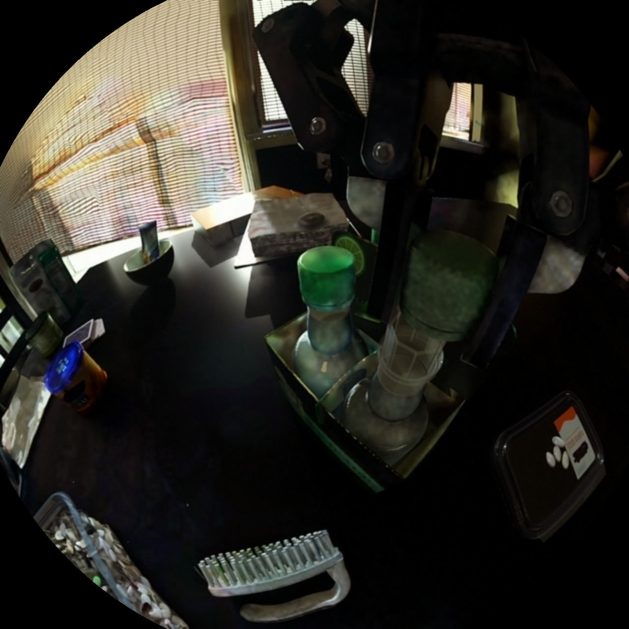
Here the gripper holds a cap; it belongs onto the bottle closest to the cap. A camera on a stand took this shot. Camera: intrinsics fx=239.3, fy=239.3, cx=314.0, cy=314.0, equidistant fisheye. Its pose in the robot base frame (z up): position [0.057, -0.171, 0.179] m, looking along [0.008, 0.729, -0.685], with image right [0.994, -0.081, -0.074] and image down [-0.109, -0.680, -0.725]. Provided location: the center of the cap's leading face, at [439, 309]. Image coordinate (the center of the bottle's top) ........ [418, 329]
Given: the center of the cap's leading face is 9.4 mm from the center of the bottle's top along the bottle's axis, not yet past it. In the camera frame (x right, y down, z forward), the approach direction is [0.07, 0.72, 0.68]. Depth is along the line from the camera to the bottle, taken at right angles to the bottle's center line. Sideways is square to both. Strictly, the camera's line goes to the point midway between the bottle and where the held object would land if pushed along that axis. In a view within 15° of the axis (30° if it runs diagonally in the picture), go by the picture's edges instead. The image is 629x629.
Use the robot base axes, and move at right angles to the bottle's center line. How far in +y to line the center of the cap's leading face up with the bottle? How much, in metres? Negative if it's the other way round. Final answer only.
0.0013

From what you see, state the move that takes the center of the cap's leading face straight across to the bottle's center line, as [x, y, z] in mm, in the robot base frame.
[-4.0, 1.3, 0.0]

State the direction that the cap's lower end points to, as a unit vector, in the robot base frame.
[0.00, 0.01, -1.00]

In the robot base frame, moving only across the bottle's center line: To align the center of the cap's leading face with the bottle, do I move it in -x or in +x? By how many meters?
-x, 0.0040 m
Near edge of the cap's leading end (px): [430, 338]
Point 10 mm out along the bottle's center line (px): [426, 306]
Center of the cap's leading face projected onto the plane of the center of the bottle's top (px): [431, 331]
